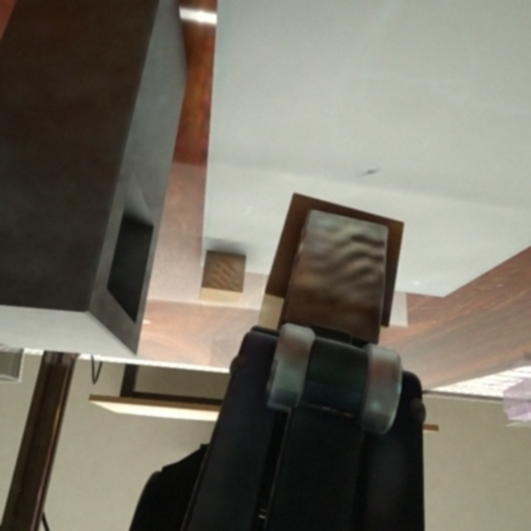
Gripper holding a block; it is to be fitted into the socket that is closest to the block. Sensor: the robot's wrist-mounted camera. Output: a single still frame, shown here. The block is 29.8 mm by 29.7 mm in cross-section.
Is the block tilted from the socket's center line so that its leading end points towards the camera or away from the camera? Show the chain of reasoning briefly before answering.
If it were straight, the block would be seen about 93° from end-on
It's seen about 89° from end-on
Its tail end leans 93 - 89 = 4° towards the camera, so its leading end points away from the camera
=> away

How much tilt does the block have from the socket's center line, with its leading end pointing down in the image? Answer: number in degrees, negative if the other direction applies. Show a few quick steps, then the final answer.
Leading end at (273, 265)
10 mm back along its center line: (308, 274)
If it were straight, that would be at (309, 268)
The difference has a component of 6.5 px down in the image
At about 3.63 px/mm, that's 6.5 / 3.63 = 1.8 mm
Its tail end leans asin(1.8 / 10) = 10° that way, so its leading end points up in the image
=> -10

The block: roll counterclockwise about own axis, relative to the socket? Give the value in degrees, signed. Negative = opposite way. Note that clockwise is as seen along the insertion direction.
-4

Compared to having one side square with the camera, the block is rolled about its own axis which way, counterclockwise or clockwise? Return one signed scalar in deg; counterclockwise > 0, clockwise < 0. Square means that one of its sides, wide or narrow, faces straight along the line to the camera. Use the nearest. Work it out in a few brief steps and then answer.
Across its leading end, its midline runs from (259, 314) to (286, 220)
Square to the camera, that would run from (259, 317) to (288, 212)
So it's rolled about 26° clockwise
=> -26

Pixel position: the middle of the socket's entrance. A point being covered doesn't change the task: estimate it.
(134, 251)

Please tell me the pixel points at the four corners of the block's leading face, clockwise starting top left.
(293, 191), (280, 245), (255, 331), (264, 292)

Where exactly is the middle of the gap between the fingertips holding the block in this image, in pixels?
(333, 253)

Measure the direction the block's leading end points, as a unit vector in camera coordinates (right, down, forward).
[-0.96, -0.27, 0.04]

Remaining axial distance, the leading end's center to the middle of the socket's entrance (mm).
37.9 mm

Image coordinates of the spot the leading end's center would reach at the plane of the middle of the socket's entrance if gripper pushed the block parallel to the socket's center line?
(135, 252)
